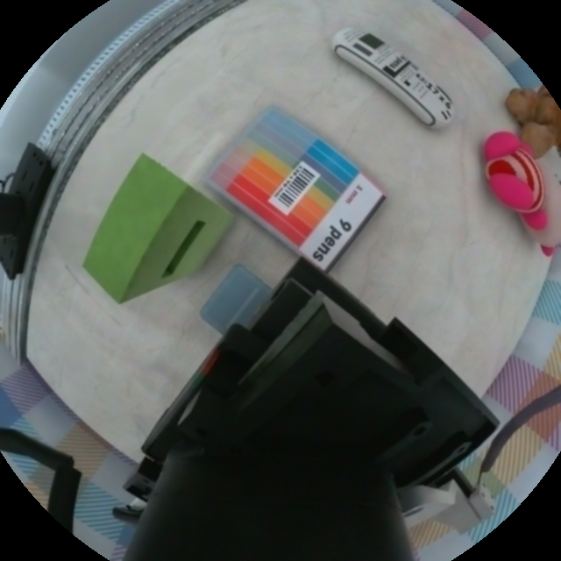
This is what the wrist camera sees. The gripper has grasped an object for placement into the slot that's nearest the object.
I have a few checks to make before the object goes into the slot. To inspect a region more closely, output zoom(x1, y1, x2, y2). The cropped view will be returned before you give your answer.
zoom(130, 170, 320, 360)
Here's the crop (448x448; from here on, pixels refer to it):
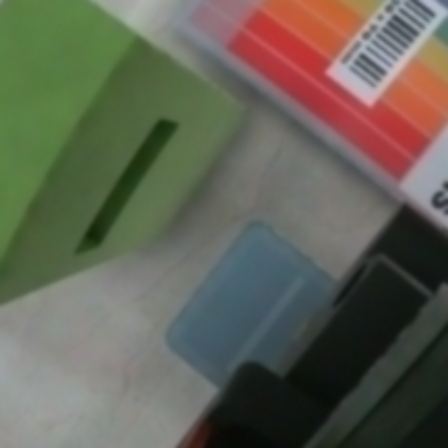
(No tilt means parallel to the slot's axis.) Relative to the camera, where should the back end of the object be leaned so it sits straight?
Away from the camera
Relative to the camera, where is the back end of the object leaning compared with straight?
Toward the camera
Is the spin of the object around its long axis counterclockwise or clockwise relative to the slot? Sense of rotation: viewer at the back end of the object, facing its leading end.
clockwise
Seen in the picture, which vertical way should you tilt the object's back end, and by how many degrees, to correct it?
Up, 2°
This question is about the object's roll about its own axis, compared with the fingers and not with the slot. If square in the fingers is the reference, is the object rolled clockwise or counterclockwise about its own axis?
clockwise
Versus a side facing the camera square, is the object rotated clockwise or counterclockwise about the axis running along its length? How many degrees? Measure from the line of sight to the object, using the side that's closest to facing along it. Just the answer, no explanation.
counterclockwise, 7°
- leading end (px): [210, 278]
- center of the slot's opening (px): [125, 187]
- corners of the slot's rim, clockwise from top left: [159, 117], [180, 123], [99, 247], [71, 256]
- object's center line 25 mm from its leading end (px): [290, 342]
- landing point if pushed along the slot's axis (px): [113, 202]
